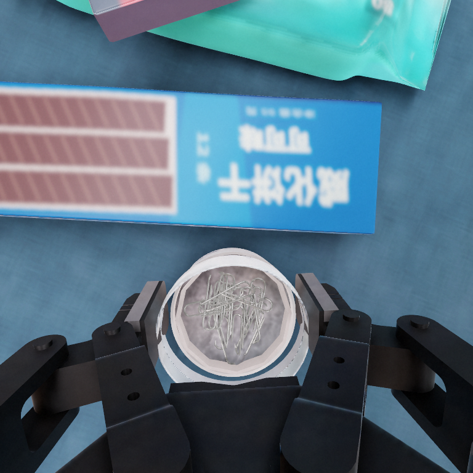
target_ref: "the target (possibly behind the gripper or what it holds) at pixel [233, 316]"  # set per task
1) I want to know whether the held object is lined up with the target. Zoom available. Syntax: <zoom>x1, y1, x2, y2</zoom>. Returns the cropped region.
<zoom>120, 223, 370, 473</zoom>
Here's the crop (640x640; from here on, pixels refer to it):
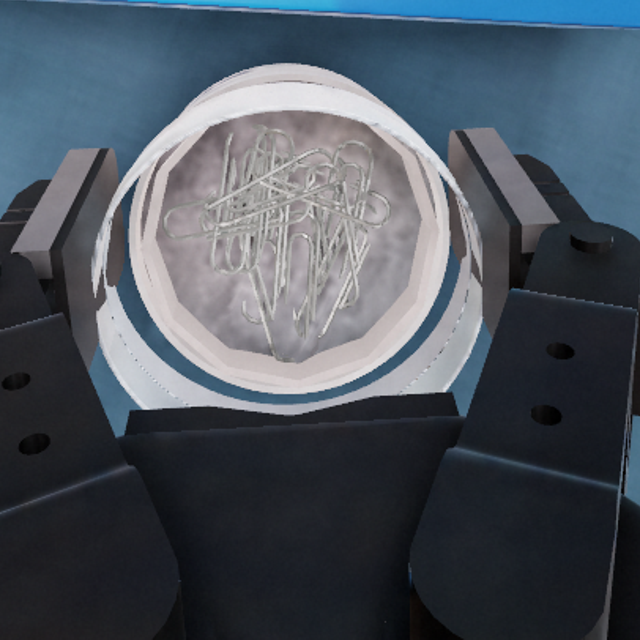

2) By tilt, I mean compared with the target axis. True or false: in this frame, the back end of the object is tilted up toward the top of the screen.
False

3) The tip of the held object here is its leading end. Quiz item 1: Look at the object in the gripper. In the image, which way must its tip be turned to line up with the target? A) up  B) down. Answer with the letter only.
B
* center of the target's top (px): (291, 239)
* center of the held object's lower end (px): (287, 251)
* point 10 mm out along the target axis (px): (293, 255)
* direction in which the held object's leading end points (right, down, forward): [-0.04, -0.24, 0.97]

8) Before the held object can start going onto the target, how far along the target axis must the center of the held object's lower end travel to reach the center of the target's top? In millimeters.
Can't tell exactly when looking along the axis: probably 5 to 22 mm. A side view would settle it.
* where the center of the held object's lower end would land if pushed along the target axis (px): (286, 239)
